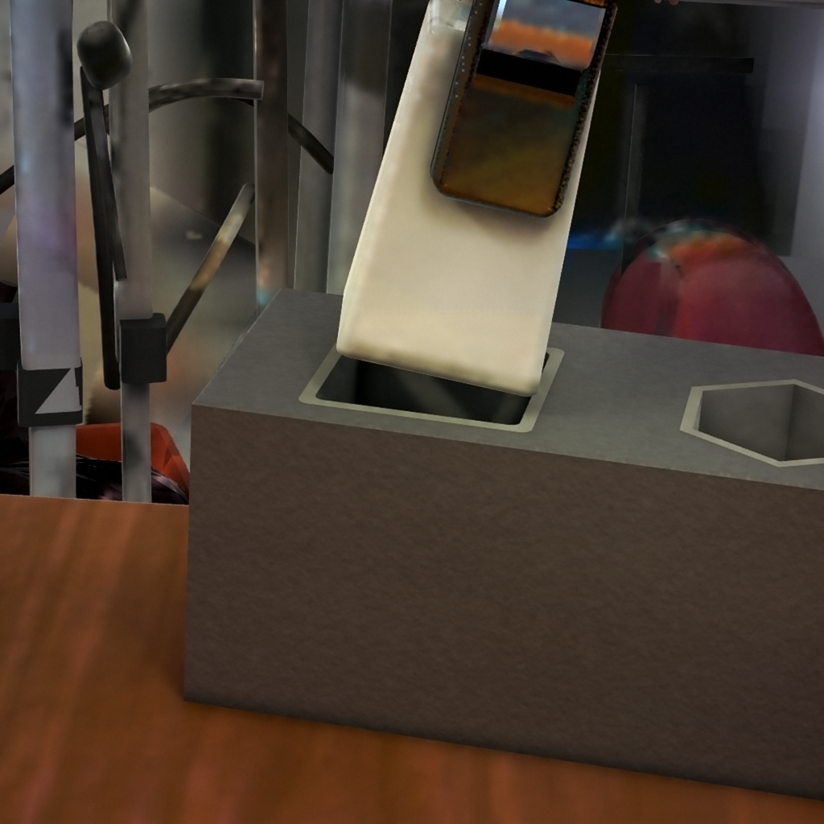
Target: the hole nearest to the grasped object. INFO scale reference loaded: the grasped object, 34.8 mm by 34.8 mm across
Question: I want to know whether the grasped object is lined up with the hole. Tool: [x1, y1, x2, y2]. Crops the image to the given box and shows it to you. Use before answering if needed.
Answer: [230, 120, 640, 530]
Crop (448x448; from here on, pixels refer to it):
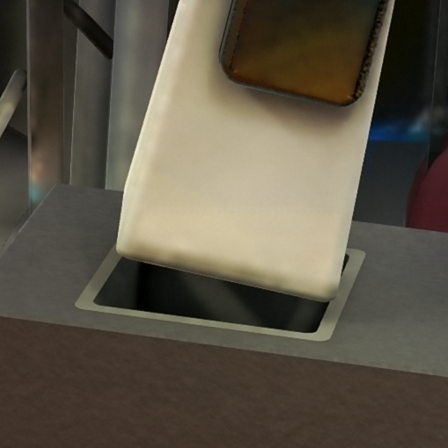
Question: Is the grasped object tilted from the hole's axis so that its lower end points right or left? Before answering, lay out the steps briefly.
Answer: Lower end at [225, 247]
20 mm back along its center line: [254, 129]
If it were straight, that would be at [233, 128]
The difference has a component of 21.0 px right
At about 6.39 px/mm, that's 21.0 / 6.39 = 3.3 mm
Its top leans asin(3.3 / 20) = 9° that way, so its lower end points left
Final answer: left
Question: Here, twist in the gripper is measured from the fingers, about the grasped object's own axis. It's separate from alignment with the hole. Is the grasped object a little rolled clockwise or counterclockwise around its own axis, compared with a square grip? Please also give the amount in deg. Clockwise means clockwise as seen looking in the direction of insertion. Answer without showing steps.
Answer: 1 degree clockwise
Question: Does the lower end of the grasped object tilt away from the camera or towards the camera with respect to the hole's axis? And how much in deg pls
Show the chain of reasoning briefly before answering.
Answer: Lower end at [225, 247]
20 mm back along its center line: [254, 129]
If it were straight, that would be at [233, 128]
The difference has a component of 2.4 px away from the camera
At about 2.07 px/mm, that's 2.4 / 2.07 = 1.2 mm
Its top leans asin(1.2 / 20) = 3° that way, so its lower end points towards the camera
Final answer: 3 degrees towards
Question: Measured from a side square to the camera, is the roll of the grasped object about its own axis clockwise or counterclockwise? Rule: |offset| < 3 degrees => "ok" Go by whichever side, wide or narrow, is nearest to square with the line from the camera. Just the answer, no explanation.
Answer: counterclockwise
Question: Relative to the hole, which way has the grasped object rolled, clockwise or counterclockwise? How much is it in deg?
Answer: 10 degrees counterclockwise
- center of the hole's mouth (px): [224, 278]
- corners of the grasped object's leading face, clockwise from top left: [123, 191], [328, 237], [335, 307], [113, 257]
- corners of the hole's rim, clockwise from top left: [141, 226], [351, 253], [315, 334], [90, 304]
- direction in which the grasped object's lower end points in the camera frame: [-0.22, 0.92, 0.33]
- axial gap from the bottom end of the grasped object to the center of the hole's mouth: 5.2 mm
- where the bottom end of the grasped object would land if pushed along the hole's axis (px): [223, 277]
